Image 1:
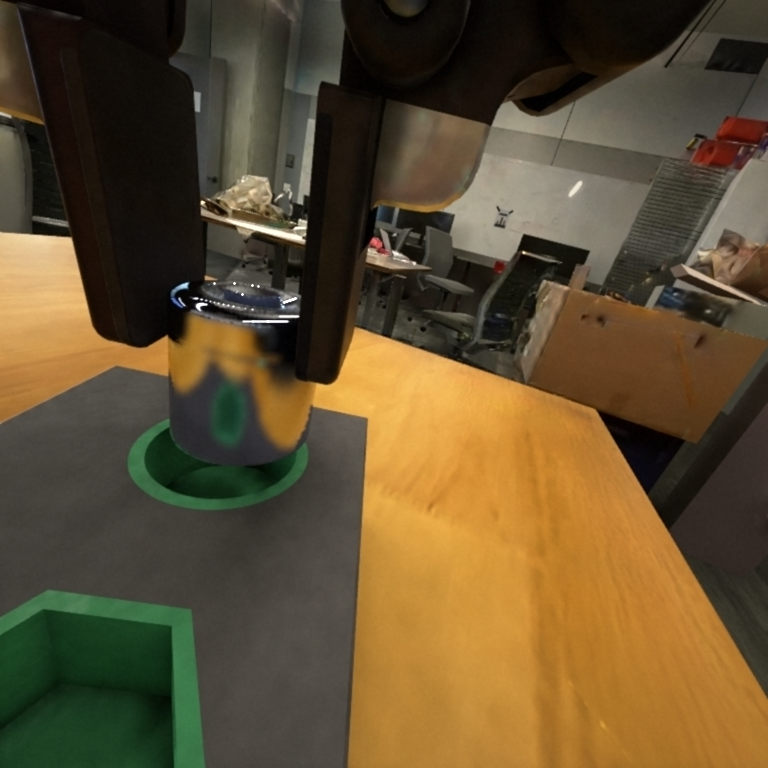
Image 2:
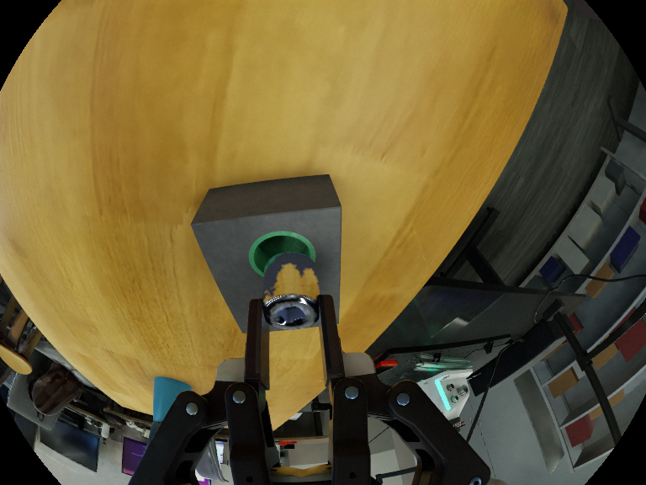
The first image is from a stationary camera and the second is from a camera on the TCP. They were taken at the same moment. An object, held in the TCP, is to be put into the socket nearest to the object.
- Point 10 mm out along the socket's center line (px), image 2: (282, 271)
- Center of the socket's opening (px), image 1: (227, 449)
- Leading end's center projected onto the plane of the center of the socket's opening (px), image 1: (241, 457)
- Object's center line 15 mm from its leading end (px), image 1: (249, 362)
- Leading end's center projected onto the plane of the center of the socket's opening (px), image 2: (289, 260)
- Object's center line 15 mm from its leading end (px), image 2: (291, 293)
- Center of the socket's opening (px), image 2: (282, 258)
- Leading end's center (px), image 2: (290, 270)
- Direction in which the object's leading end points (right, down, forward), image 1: [-0.22, 0.90, 0.38]
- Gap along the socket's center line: 8.1 mm
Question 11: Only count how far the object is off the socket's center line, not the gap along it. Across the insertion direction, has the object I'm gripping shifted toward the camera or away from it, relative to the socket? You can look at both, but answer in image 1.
It has shifted toward the camera.
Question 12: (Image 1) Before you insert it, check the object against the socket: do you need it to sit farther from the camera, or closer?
Farther
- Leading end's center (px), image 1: (244, 427)
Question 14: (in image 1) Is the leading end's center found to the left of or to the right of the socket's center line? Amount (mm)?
3.1 mm right
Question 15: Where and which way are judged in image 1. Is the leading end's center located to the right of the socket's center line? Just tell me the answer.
Yes
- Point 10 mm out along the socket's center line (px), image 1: (230, 411)
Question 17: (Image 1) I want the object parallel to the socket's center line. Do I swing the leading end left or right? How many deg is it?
1 deg left
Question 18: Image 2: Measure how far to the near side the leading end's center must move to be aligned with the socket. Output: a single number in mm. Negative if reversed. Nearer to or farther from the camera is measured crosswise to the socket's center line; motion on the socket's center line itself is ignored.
1.5
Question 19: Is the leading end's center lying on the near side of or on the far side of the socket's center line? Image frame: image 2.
Far side
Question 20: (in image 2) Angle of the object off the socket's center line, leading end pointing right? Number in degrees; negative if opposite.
1
